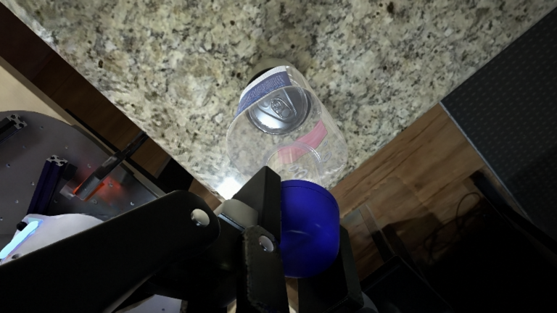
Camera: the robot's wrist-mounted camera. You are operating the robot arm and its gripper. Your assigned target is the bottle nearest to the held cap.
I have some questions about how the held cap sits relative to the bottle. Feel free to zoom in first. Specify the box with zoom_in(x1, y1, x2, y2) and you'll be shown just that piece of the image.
zoom_in(230, 110, 410, 290)
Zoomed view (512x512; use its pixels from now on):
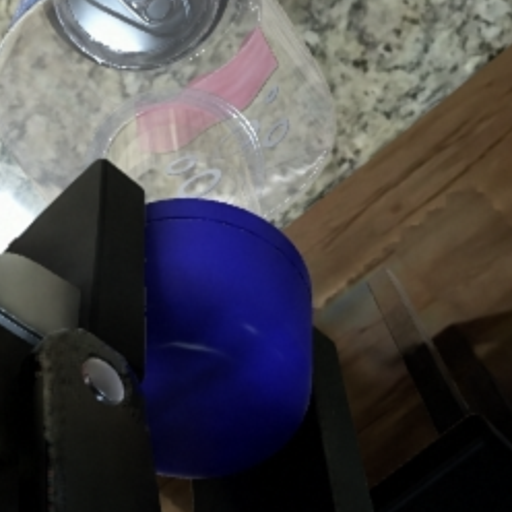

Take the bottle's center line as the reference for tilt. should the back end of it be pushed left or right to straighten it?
right

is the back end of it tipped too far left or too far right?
left

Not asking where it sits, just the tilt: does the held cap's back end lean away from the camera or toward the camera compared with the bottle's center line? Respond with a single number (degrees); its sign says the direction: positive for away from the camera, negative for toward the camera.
+12

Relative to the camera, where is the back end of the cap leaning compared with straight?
Away from the camera

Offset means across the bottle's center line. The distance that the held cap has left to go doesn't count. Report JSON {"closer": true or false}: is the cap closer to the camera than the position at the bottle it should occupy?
{"closer": true}

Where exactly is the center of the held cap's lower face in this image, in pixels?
(193, 290)

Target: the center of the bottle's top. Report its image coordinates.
(182, 224)

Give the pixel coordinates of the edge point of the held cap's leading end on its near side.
(172, 196)

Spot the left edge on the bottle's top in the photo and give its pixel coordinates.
(103, 237)

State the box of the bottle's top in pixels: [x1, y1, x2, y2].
[103, 150, 261, 294]

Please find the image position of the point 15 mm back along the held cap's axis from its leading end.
(184, 375)

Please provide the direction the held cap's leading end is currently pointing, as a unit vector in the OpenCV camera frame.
[0.11, -0.54, 0.83]

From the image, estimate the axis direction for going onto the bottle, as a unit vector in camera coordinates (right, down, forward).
[-0.03, -0.34, 0.94]

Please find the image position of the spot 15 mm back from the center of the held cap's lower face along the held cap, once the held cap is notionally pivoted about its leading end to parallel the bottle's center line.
(204, 352)
